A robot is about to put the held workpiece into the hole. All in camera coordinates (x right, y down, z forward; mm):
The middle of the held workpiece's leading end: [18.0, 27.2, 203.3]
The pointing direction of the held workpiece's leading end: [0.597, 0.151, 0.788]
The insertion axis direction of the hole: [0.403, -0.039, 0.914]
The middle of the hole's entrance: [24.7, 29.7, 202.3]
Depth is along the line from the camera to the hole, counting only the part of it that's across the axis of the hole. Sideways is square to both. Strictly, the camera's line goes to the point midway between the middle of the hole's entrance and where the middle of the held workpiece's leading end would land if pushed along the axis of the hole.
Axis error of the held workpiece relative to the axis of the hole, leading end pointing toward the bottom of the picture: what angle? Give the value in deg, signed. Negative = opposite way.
+16.1
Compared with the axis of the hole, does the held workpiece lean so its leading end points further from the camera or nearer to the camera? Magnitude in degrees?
6.2 deg nearer
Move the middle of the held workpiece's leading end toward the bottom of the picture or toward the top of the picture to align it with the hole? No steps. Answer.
Down
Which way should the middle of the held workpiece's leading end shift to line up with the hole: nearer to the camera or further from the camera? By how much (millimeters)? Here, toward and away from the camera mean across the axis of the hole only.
4.3 mm nearer
